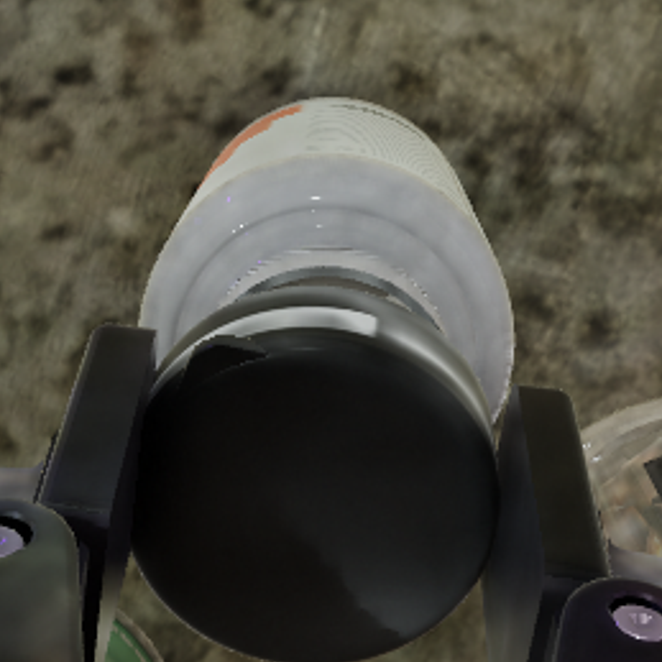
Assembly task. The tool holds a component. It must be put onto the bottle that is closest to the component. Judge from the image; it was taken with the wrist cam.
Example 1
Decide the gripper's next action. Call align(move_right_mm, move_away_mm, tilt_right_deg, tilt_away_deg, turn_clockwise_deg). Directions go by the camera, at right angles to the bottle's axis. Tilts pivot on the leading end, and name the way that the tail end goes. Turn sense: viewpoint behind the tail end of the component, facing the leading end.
align(0.6, -3.5, 2, -12, 0)
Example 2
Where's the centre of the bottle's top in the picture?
[324, 399]
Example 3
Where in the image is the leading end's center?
[317, 443]
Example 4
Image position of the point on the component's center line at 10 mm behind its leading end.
[311, 493]
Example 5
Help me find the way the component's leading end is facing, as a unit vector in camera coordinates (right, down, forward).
[0.00, -0.33, 0.94]
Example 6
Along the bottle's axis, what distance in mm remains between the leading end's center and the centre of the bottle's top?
5.3 mm
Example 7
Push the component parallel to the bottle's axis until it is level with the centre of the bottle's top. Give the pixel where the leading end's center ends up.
[317, 428]
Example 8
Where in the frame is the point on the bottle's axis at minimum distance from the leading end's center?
[323, 413]
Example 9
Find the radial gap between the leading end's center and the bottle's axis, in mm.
3.6
